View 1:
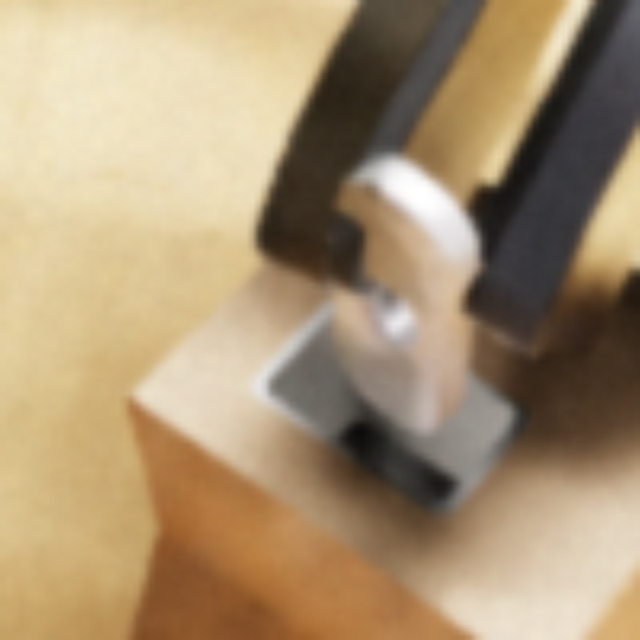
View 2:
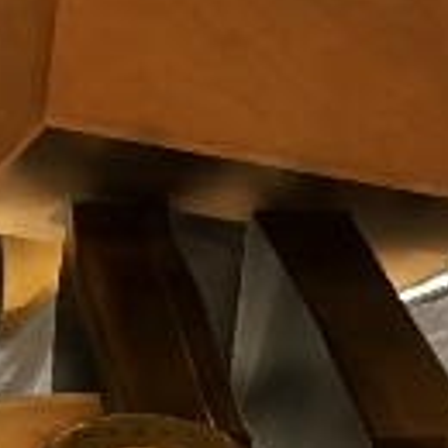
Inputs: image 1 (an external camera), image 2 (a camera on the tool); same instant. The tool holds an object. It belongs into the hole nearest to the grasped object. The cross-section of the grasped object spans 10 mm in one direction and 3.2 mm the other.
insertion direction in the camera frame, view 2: [0.13, -0.95, 0.28]
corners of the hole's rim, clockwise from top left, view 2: (55, 223), (87, 195), (296, 232), (255, 257)
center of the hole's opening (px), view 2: (174, 227)
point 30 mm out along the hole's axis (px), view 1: (358, 110)

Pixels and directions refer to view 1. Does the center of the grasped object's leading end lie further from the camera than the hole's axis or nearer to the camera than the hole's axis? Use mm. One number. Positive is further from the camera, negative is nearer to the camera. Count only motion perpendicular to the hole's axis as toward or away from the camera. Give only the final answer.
-0.2
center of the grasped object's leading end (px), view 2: (179, 235)
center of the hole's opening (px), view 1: (389, 400)
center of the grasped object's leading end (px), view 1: (395, 398)
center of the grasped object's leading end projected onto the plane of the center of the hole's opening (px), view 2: (180, 228)
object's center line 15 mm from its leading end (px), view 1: (405, 273)

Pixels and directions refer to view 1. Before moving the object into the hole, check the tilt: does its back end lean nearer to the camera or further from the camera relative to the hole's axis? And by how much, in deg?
3.4° nearer

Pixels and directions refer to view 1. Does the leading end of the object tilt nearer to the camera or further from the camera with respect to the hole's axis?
further
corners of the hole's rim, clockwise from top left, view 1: (343, 301), (521, 413), (439, 509), (259, 388)

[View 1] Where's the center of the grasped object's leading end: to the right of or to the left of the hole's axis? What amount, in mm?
0.4 mm right
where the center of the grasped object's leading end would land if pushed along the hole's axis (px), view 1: (395, 402)

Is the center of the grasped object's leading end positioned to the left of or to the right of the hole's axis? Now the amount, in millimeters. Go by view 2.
0.5 mm right
